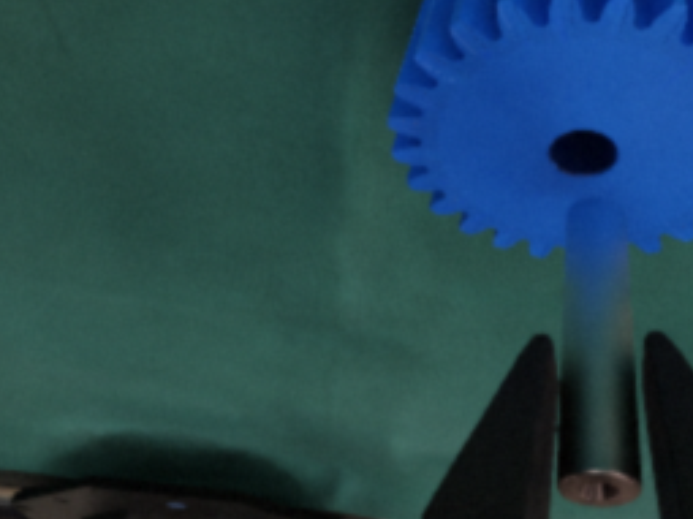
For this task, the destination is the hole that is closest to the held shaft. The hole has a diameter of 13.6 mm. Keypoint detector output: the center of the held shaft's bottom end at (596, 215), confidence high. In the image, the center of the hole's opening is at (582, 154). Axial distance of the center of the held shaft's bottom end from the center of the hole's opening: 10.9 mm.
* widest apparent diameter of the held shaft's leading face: 60 px
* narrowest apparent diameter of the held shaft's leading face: 40 px
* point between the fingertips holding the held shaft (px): (599, 364)
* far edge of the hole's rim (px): (583, 175)
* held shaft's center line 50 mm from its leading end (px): (599, 491)
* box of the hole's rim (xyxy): [550, 131, 615, 175]
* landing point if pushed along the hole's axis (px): (595, 173)
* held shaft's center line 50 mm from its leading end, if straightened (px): (603, 502)
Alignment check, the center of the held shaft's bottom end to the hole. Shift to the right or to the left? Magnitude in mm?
left, 2.6 mm
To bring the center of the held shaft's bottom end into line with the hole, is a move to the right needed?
no
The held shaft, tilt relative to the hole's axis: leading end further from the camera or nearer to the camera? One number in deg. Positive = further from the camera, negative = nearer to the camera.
5
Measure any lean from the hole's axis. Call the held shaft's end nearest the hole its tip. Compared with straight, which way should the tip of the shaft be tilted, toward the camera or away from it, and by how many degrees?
Toward the camera, 5°
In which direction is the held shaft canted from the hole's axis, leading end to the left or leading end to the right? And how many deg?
right, 1 degree
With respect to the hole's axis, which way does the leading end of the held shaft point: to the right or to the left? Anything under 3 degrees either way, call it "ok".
ok
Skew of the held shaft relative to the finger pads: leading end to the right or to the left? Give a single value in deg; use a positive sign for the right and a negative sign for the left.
2
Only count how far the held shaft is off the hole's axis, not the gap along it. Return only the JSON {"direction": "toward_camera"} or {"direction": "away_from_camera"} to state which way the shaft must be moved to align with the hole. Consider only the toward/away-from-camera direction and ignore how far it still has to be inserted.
{"direction": "toward_camera"}
